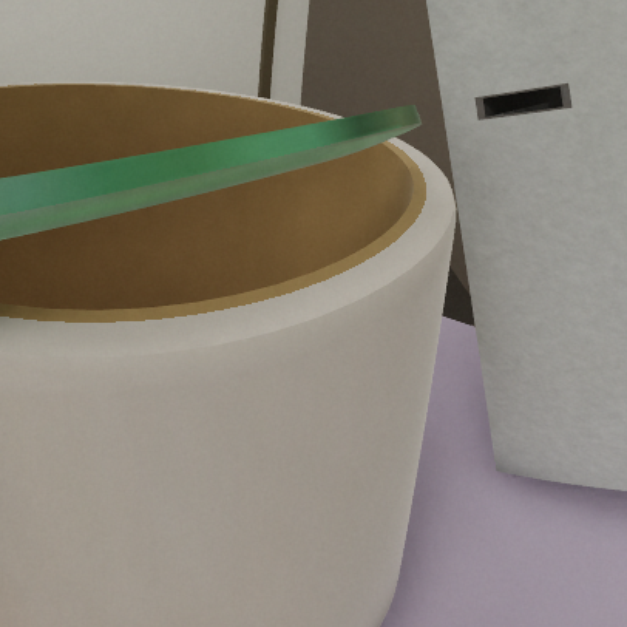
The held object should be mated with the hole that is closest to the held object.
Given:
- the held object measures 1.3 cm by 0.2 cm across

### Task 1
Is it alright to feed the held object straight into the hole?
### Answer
No. Turn the held object 13.6 deg clockwise, as seen from its back end. Then guide it straight in.
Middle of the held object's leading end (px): (394, 128)
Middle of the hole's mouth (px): (521, 102)
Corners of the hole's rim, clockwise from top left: (482, 98), (560, 86), (563, 106), (485, 117)
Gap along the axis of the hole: 34.3 mm
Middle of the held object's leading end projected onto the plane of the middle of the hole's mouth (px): (519, 102)
